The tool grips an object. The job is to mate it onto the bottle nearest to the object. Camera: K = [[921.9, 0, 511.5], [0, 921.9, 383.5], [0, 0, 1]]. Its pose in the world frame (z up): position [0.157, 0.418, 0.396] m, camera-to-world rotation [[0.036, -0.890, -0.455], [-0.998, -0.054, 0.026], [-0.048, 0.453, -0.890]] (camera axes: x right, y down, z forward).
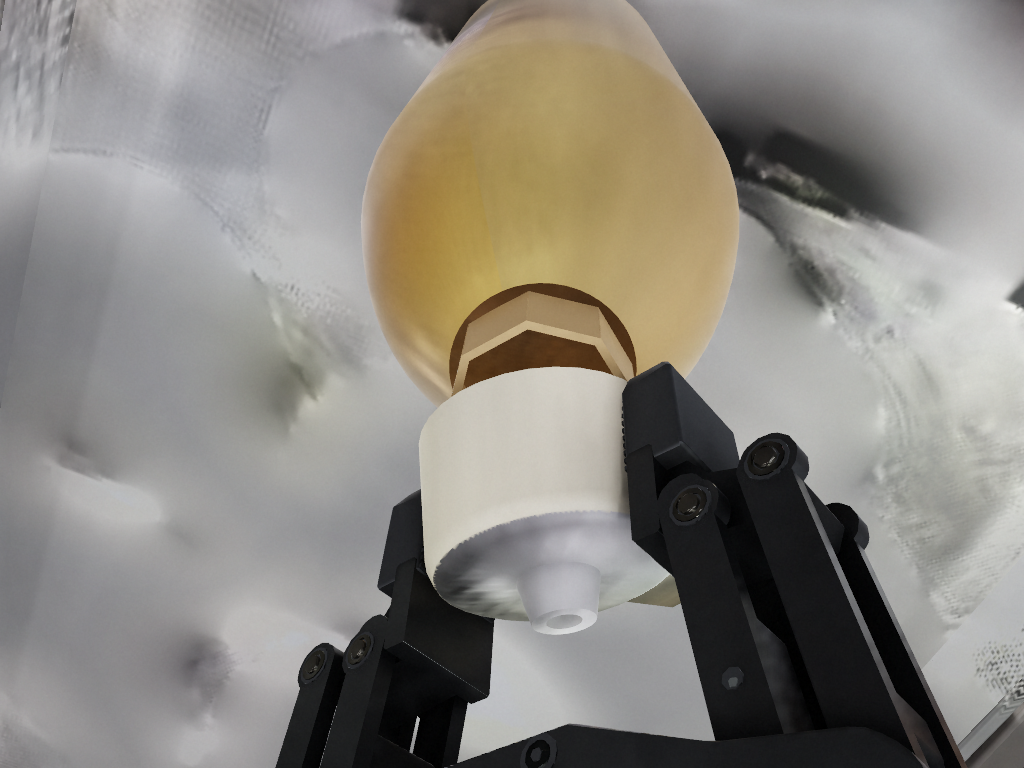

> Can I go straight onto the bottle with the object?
Not yet. Swing the object's tail end 8° to the left and 26° nearer to the camera, pivoting on its leading end. Then slide it straight on.
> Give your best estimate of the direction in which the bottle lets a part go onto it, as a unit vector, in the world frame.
[0.00, 0.00, -1.00]
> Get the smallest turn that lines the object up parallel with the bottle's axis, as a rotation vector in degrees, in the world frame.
[-9, 26, 0]
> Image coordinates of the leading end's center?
[537, 433]
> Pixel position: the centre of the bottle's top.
[540, 408]
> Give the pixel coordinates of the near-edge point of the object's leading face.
[550, 359]
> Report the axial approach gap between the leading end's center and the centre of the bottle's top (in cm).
0.8
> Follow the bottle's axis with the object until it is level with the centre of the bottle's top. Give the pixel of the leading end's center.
[538, 408]
